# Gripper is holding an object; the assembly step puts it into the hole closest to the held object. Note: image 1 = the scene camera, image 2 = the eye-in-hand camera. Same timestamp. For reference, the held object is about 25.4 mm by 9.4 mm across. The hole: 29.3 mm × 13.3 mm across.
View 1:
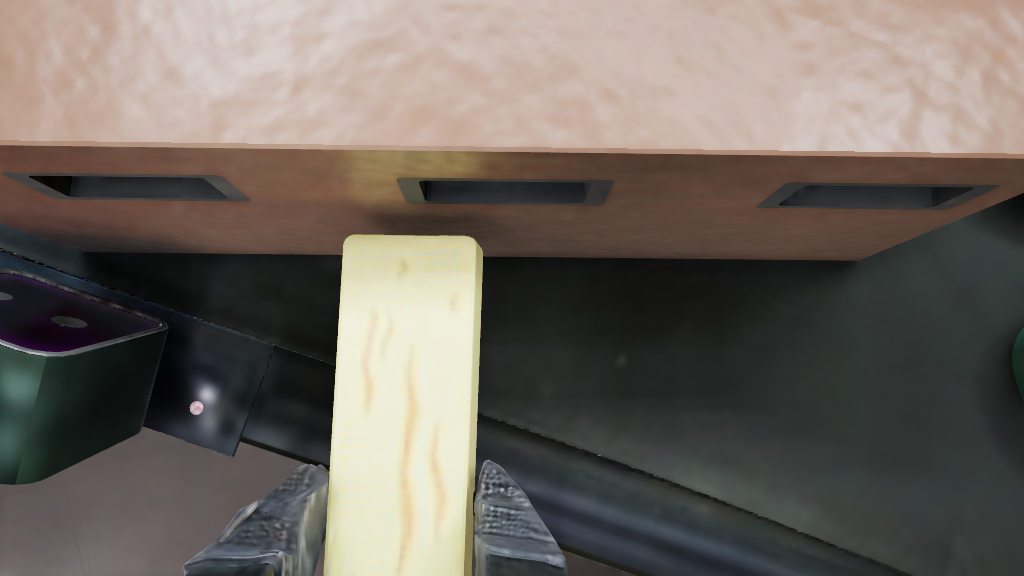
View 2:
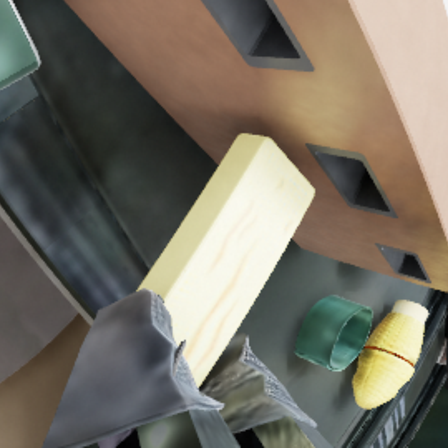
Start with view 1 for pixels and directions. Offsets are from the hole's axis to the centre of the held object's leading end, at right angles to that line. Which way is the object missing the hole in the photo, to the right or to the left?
It's missing it to the left.
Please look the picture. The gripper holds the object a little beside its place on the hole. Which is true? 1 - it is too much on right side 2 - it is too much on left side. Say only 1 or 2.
2
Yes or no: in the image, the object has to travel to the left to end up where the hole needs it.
No
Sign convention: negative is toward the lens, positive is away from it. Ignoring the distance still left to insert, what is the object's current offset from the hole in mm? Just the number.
13.6
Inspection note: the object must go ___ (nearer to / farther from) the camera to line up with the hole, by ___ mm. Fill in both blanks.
Nearer to, 13.6 mm
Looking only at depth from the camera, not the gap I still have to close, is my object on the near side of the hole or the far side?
It's on the far side.
